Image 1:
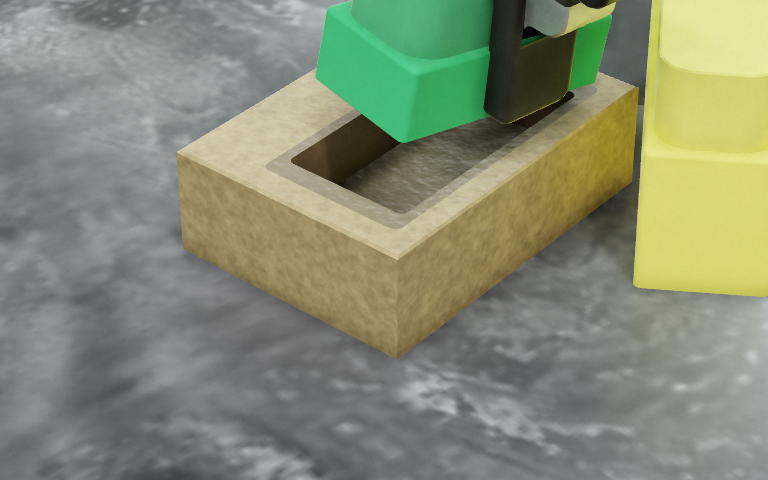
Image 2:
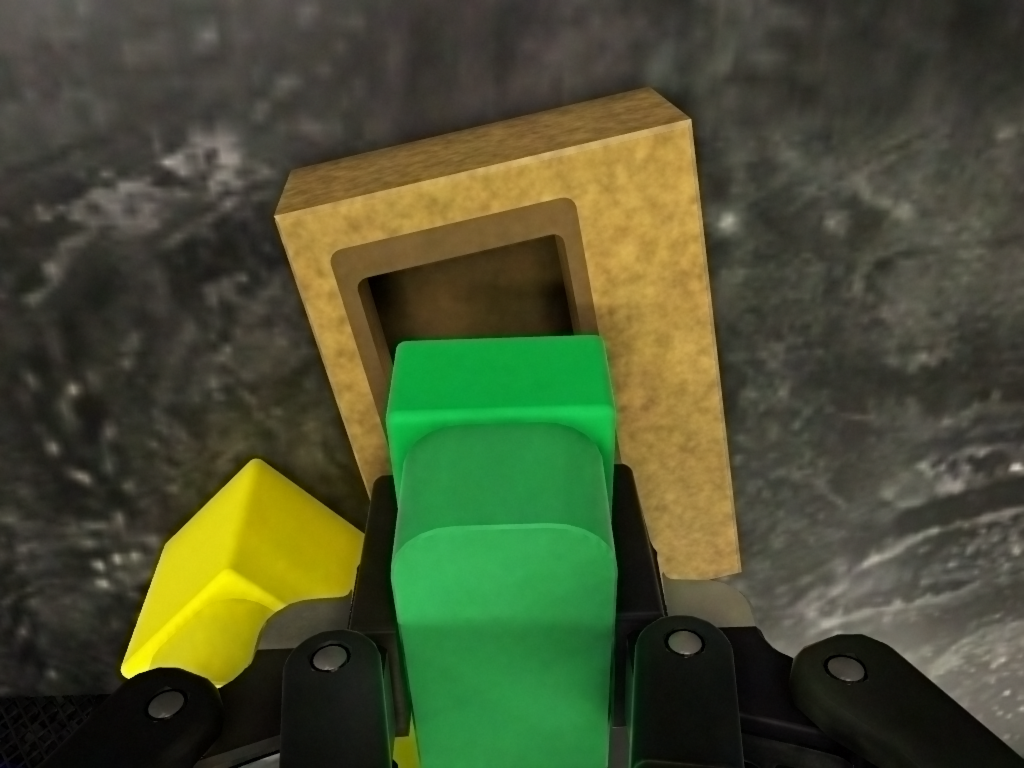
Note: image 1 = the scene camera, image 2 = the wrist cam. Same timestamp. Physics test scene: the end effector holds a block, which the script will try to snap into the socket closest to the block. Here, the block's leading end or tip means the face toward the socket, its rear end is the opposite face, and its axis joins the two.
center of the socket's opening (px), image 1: (435, 126)
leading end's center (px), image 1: (458, 79)
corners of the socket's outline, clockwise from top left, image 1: (287, 161), (465, 48), (577, 94), (402, 215)
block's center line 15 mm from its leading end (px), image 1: (470, 23)
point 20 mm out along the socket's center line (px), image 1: (436, 53)
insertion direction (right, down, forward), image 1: [0.00, 0.81, 0.58]
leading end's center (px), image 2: (506, 492)
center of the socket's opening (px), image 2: (500, 428)
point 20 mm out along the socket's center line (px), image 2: (513, 491)
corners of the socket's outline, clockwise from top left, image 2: (354, 280), (562, 231), (622, 550), (449, 591)
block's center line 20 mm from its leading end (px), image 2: (507, 581)
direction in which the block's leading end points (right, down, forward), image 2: [-0.01, -0.59, 0.81]
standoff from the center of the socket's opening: 11 mm
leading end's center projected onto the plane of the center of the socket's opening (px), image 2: (500, 459)
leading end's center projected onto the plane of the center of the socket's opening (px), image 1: (457, 117)
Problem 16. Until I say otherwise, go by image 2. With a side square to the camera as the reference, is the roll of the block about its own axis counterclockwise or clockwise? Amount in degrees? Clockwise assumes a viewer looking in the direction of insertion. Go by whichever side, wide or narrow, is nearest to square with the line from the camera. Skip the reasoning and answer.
1° counterclockwise
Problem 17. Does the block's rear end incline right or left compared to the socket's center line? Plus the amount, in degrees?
7° left
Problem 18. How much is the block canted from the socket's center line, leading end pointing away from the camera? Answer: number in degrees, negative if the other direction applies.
-8
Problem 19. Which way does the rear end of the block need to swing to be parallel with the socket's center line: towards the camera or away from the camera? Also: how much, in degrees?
8° towards
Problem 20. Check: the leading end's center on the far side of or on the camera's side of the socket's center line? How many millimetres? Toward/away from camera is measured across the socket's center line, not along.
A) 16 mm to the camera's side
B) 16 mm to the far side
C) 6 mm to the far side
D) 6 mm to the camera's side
C
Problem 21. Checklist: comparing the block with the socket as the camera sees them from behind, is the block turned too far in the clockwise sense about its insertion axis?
Yes
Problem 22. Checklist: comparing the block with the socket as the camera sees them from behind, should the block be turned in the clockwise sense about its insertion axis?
No
